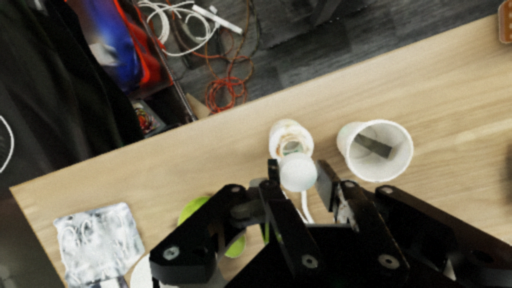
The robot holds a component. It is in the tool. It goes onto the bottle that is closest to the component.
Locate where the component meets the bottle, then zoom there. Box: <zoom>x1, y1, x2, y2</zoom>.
<zoom>250, 120, 350, 220</zoom>
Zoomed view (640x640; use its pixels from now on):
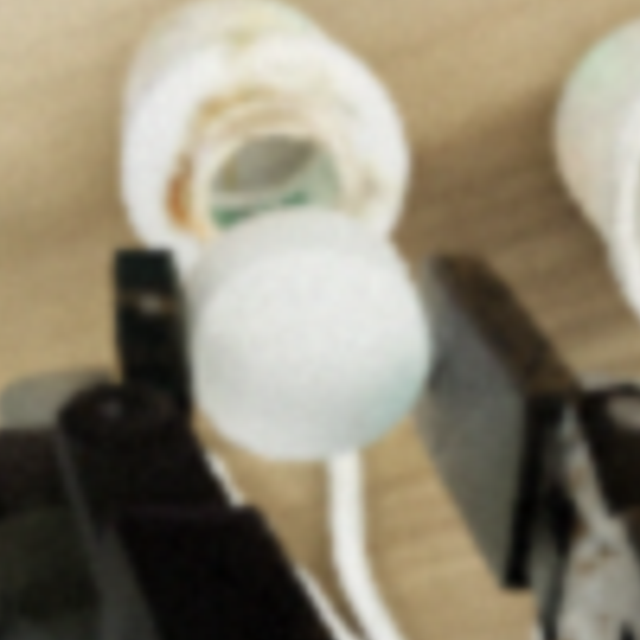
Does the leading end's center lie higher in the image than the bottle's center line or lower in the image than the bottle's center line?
Lower
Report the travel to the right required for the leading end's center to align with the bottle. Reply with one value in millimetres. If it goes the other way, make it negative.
+0.6
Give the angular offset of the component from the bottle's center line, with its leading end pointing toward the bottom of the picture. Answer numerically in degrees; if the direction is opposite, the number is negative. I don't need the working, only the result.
-11
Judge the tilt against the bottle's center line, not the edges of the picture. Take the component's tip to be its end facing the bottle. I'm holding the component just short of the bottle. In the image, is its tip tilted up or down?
Up
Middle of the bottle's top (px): [278, 204]
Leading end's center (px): [294, 312]
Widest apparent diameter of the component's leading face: 238 px
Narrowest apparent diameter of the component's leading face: 205 px
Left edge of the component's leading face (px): [176, 312]
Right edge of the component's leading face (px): [412, 312]
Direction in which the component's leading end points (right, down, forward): [0.02, -0.38, 0.93]
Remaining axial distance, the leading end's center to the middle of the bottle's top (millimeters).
Hard to tell from nearly end-on: roughly 20 to 41 mm. A look from the side would help.
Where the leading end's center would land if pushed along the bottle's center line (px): [272, 246]
